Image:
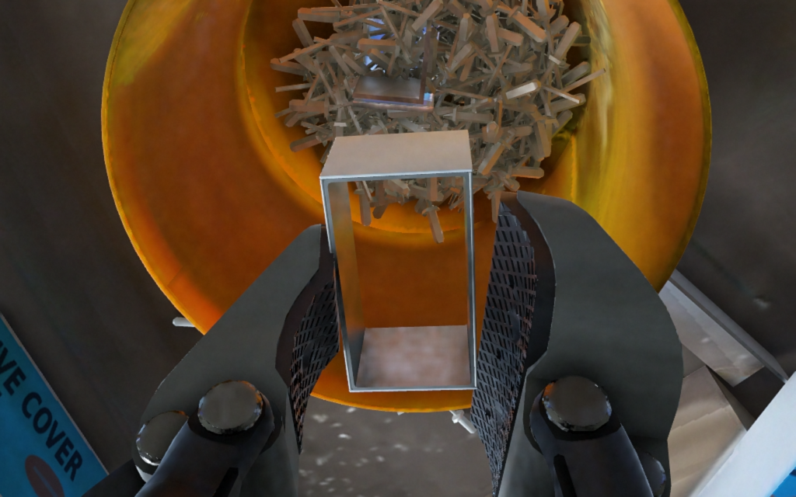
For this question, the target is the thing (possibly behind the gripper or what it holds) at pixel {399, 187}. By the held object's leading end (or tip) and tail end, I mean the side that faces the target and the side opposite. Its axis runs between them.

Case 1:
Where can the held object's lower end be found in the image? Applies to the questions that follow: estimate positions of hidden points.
(409, 239)
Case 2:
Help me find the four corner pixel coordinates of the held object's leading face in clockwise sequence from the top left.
(335, 136), (467, 129), (473, 329), (360, 332)
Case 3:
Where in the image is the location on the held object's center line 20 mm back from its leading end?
(404, 291)
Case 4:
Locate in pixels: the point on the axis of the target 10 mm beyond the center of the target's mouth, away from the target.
(396, 208)
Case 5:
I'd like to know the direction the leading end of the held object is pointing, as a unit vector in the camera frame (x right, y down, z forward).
[0.05, -0.47, 0.88]
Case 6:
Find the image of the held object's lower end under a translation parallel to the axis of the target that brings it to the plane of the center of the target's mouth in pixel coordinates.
(409, 237)
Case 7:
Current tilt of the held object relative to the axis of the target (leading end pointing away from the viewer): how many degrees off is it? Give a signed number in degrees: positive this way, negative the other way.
1
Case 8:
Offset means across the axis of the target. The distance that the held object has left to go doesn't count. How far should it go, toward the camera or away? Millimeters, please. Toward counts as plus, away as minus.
+11 mm
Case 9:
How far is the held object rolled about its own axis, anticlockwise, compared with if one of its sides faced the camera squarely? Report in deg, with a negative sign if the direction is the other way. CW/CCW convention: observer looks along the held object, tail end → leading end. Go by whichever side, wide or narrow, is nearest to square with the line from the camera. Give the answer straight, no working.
8
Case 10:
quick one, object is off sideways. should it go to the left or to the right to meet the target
to the left
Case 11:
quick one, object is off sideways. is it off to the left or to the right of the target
to the right
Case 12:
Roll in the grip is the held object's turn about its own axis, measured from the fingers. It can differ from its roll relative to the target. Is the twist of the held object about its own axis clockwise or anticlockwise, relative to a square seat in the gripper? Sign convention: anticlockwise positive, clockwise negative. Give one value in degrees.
5
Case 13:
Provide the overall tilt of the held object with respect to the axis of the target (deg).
1 deg
